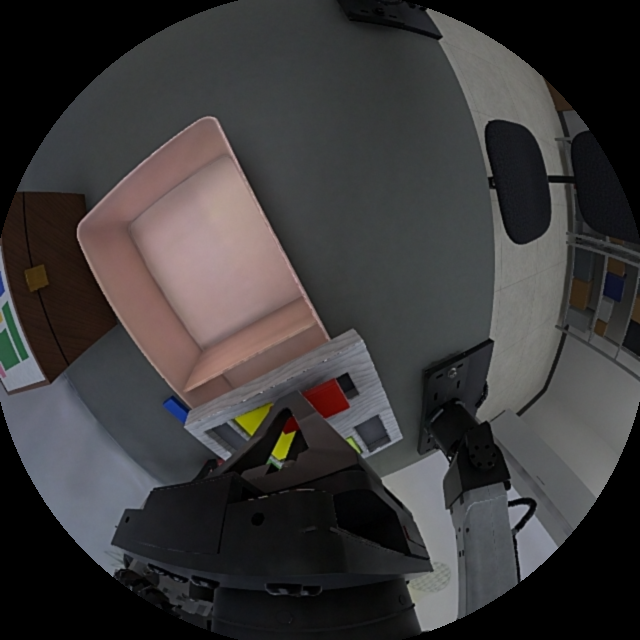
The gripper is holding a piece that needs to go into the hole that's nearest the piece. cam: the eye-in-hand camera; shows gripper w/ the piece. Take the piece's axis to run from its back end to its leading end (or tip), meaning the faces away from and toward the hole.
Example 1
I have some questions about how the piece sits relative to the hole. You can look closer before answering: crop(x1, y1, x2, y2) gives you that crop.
crop(220, 310, 390, 480)
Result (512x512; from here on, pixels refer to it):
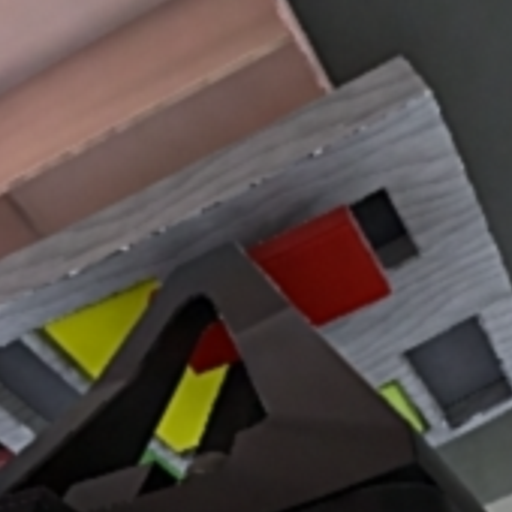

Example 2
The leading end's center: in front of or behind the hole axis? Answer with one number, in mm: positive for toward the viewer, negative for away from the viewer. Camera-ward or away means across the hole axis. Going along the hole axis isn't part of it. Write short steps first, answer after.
Leading end at (267, 284), hole at (305, 273)
Gap along the axis ≈ 5.2 mm
Pushed straight in, it lands at (262, 267)
Its miss has a component of 17.1 px toward the viewer
Scale that way ≈ 3.53 px/mm
Offset = 17.1 / 3.53 = 4.8 mm
=> 4.8

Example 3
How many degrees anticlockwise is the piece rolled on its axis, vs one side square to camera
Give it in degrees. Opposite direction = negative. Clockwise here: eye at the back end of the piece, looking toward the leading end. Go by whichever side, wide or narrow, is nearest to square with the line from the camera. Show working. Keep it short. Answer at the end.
Across its leading end, its midline runs from (173, 323) to (366, 238)
Square to the camera, that would run from (157, 286) to (376, 278)
So it's rolled about 27° anticlockwise
=> 27

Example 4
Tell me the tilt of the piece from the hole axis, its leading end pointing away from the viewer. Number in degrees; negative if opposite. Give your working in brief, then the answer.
If it were straight, the piece would be seen about 44° from end-on
It's seen about 36° from end-on
Its back end leans 44 - 36 = 8° toward the viewer, so its leading end points away from the viewer
=> 8
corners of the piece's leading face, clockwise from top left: (148, 290), (345, 201), (386, 273), (198, 354)
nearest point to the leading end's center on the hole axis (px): (310, 290)
